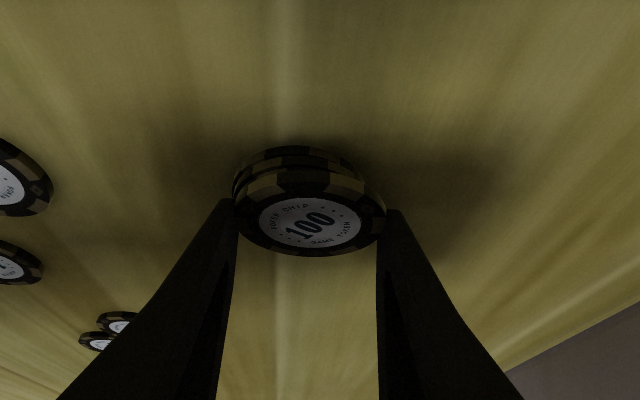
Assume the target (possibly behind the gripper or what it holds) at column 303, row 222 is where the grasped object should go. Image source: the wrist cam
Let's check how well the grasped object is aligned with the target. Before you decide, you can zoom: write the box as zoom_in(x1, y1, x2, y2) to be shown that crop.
zoom_in(160, 30, 500, 370)
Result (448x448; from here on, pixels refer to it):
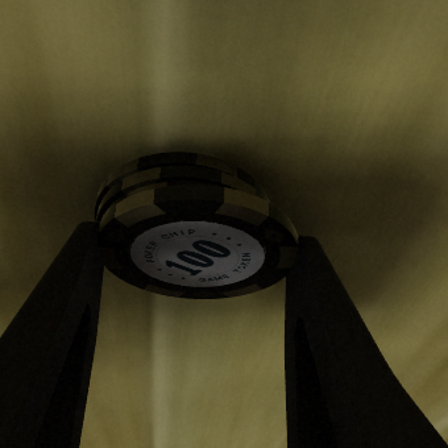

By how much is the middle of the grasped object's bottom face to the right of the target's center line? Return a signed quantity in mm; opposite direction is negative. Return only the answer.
+2

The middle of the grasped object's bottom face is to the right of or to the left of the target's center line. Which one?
right

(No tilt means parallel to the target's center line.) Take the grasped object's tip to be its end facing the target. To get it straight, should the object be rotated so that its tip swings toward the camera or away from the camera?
Away from the camera

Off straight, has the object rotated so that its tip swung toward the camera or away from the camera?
Toward the camera

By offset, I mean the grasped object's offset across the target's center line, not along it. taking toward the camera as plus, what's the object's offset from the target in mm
+8 mm

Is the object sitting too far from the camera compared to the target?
No

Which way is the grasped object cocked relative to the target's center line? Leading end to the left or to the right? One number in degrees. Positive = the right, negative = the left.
-1

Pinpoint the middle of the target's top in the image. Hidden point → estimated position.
(189, 253)

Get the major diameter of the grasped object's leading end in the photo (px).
199 px

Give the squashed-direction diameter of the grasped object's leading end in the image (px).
102 px

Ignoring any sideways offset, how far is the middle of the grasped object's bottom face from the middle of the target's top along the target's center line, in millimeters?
3 mm

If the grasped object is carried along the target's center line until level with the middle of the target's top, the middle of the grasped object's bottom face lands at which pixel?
(198, 232)

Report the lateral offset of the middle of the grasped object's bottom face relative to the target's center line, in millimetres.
8 mm
